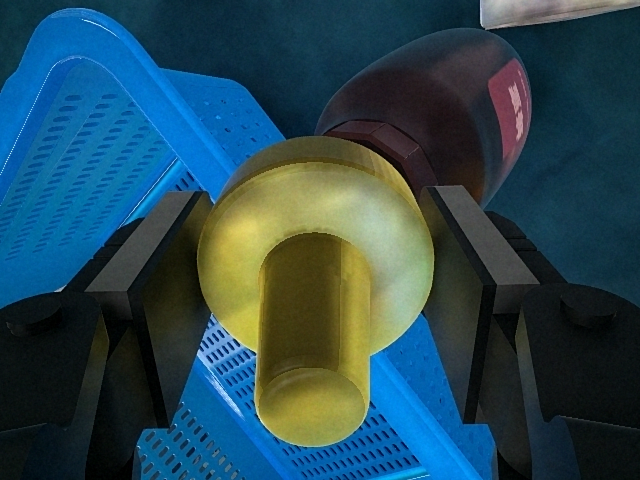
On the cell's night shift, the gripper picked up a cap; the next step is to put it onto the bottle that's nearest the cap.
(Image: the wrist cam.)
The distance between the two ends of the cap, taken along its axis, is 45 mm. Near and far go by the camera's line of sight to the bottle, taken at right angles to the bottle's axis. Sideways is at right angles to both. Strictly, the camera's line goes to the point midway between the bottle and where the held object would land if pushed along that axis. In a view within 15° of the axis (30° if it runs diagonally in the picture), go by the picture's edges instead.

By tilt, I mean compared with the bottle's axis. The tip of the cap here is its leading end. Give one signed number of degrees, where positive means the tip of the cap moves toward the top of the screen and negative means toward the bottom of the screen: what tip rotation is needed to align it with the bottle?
-18

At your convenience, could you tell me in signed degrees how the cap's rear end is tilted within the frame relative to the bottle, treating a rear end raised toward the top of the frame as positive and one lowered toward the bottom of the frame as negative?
-18°

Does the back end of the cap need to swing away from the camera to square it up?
Yes

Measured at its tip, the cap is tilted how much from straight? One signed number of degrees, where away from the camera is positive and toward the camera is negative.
+18°

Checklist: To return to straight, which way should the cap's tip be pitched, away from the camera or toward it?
The tip should be pitched 18° toward the camera.
